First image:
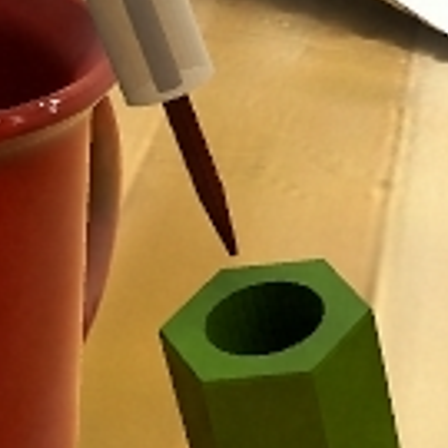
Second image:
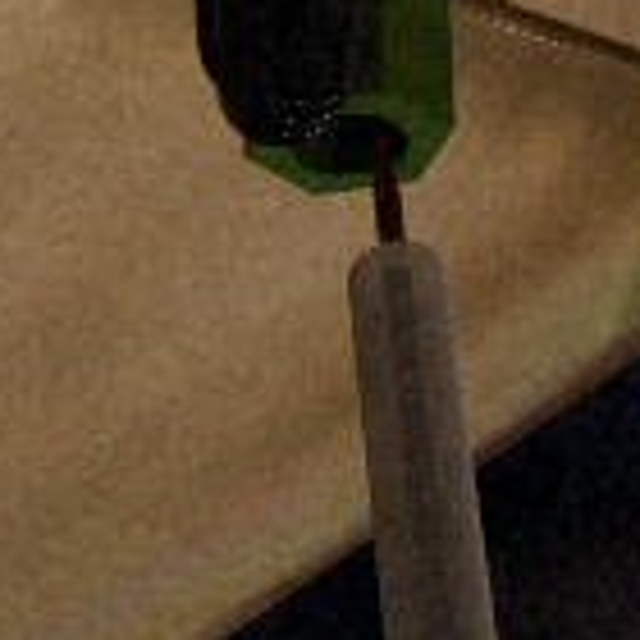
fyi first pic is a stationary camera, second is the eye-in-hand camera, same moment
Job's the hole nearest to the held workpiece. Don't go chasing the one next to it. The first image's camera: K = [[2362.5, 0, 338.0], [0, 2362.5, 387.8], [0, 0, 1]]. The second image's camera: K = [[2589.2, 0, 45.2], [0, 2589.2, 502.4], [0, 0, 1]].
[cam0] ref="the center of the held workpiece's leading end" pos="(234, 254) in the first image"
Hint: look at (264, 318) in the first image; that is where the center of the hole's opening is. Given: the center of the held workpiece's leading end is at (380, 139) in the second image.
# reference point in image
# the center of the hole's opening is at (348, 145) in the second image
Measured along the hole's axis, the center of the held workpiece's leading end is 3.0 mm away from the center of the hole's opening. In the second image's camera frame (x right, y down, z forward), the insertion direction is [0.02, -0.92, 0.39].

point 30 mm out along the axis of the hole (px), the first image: (193, 13)
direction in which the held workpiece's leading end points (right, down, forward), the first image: [0.32, 0.86, 0.39]
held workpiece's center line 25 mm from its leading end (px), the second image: (406, 357)
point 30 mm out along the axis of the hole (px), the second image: (359, 457)
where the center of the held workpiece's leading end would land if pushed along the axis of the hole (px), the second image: (379, 109)
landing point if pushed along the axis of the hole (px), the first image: (240, 282)
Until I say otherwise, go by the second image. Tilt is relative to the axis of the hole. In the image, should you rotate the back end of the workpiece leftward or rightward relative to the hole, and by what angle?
Leftward, 3°
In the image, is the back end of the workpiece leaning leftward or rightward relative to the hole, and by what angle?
Rightward, 3°
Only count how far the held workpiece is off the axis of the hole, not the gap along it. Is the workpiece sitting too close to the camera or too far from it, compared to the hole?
Too close
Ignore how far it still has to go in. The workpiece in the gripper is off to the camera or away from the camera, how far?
To the camera, 6 mm.
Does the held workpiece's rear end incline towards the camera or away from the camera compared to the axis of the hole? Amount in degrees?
16 deg towards
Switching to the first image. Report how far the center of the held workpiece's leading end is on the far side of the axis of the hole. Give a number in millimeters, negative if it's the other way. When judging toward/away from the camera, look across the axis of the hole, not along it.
6
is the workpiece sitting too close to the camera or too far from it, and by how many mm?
too far from the camera, 6 mm
